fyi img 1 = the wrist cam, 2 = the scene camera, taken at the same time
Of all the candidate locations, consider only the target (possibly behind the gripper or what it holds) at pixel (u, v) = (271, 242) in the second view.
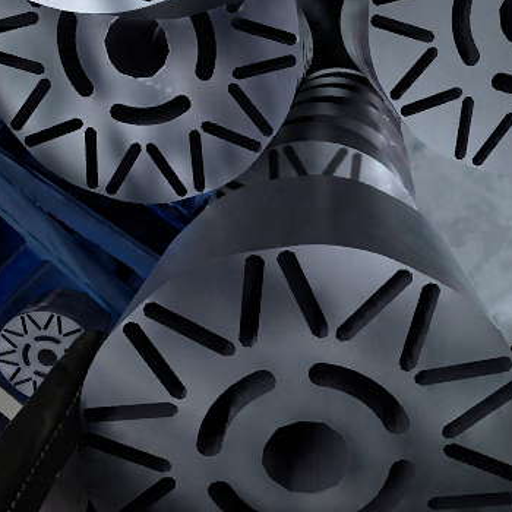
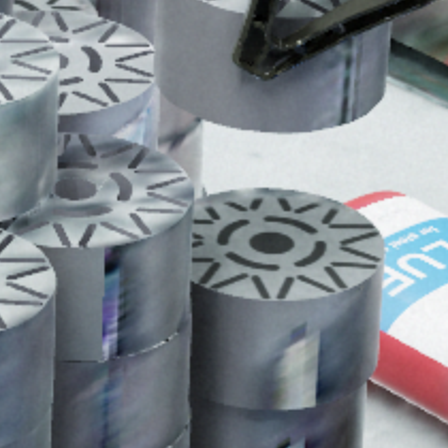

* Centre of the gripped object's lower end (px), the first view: [310, 333]
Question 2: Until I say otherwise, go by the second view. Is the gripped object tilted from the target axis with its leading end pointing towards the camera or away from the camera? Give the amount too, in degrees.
0 degrees
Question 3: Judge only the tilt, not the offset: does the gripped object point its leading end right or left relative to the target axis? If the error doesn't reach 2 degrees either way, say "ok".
ok
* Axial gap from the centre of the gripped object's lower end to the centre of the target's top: 60.3 mm
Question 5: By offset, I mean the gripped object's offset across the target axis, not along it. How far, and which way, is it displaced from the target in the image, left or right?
3.4 mm left
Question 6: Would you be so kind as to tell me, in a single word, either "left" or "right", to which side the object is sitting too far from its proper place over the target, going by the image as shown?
left
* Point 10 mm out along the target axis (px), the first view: [311, 264]
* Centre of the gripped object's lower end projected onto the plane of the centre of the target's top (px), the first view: [313, 243]
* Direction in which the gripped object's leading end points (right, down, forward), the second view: [-0.07, 0.87, 0.48]
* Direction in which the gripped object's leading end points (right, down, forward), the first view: [0.00, -0.32, 0.95]
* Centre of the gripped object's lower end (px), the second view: [269, 78]
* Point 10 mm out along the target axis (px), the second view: [273, 216]
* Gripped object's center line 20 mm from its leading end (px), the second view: [273, 22]
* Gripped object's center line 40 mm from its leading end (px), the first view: [306, 455]
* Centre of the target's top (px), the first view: [311, 253]
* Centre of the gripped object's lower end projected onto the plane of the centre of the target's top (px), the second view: [261, 241]
